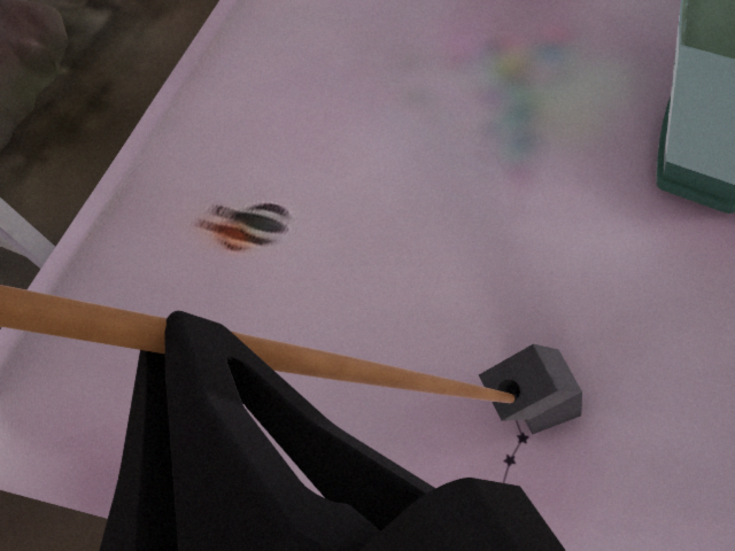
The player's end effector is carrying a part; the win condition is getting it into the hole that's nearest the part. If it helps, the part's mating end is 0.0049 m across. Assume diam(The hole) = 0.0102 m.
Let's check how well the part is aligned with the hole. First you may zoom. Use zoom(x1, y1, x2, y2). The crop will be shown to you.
zoom(460, 350, 580, 470)
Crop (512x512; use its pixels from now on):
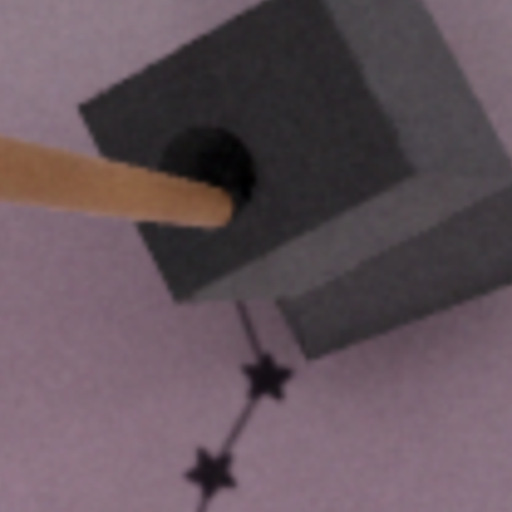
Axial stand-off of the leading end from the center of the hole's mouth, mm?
13.0 mm
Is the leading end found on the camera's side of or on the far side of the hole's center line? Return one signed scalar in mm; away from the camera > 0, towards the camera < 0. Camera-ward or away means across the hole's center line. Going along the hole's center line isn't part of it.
-5.6
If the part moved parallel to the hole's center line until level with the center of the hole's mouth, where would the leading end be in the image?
(259, 208)
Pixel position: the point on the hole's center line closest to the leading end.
(163, 173)
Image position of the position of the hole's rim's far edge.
(158, 174)
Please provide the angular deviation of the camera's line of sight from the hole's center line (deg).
19°
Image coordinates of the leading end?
(217, 208)
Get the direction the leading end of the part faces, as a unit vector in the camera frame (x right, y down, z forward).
[0.51, 0.20, 0.84]
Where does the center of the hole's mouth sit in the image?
(206, 175)
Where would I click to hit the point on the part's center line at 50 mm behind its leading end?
(15, 171)
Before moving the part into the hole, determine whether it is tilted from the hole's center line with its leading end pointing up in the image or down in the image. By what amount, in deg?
down, 3°
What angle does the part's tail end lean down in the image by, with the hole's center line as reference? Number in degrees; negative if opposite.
-3
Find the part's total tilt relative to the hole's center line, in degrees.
3°
